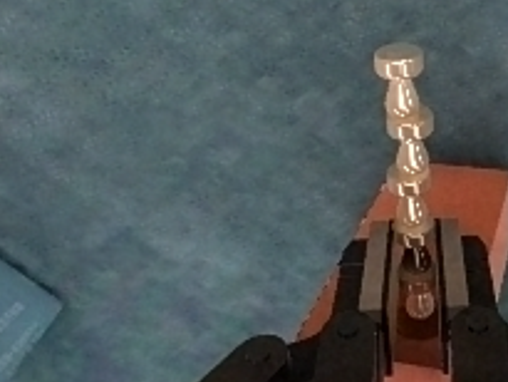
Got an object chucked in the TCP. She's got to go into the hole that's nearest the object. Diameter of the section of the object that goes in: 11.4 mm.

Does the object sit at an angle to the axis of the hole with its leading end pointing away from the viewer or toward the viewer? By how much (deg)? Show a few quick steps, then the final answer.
Leading end at x=420, y=311
50 mm back along its center line: x=409, y=168
If it were straight, that would be at x=410, y=165
The difference has a component of 2.7 px toward the viewer
At about 2.0 px/mm, that's 2.7 / 2.0 = 1.4 mm
Its back end leans asin(1.4 / 50) = 2° that way, so its leading end points away from the viewer
Final answer: 2° away
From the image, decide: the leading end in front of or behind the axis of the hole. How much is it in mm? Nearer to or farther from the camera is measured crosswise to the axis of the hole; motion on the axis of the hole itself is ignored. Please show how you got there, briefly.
Leading end at x=420, y=311, hole at x=422, y=319
Gap along the axis ≈ 0.2 mm
Pushed straight in, it lands at x=420, y=312
Its miss has a component of 7.0 px away from the viewer
Scale that way ≈ 2.46 px/mm
Offset = 7.0 / 2.46 = 2.8 mm
Final answer: 2.8 mm behind
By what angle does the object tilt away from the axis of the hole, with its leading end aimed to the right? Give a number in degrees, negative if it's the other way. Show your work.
Leading end at x=420, y=311
50 mm back along its center line: x=409, y=168
If it were straight, that would be at x=410, y=165
The difference has a component of 1.5 px to the left
At about 3.88 px/mm, that's 1.5 / 3.88 = 0.4 mm
Its back end leans asin(0.4 / 50) = 0° that way
Final answer: 0
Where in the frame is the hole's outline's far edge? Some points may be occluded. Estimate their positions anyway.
x=420, y=300
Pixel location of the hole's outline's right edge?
x=449, y=316
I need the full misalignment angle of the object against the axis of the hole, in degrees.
2
